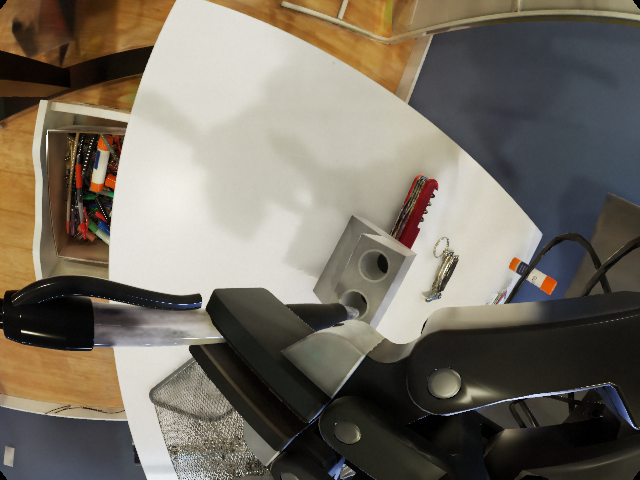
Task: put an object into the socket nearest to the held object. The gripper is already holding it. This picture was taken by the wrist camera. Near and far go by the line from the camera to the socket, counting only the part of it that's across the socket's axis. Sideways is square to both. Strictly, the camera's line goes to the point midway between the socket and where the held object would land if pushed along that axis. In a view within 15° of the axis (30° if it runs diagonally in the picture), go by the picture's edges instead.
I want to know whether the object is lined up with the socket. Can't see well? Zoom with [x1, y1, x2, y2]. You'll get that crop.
[310, 260, 410, 360]
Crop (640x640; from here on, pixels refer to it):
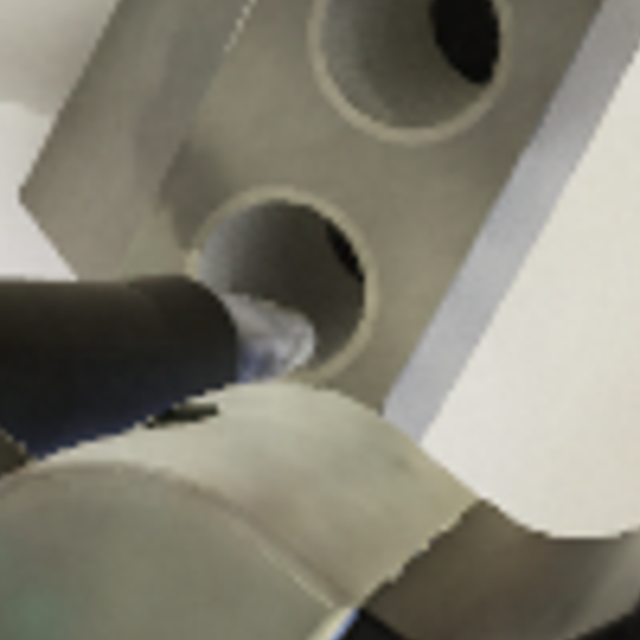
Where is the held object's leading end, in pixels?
(291, 338)
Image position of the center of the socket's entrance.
(280, 288)
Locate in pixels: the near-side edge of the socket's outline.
(351, 243)
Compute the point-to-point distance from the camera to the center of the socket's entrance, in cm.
14.1 cm
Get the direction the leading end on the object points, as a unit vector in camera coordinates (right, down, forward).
[0.55, 0.18, 0.82]
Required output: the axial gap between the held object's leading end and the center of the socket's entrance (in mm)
1 mm
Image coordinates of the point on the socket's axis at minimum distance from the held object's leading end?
(277, 289)
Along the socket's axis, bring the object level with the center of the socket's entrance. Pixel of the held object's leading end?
(294, 336)
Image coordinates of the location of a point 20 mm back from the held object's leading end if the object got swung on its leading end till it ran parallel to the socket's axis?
(194, 400)
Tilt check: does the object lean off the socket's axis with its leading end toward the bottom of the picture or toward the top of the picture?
Down
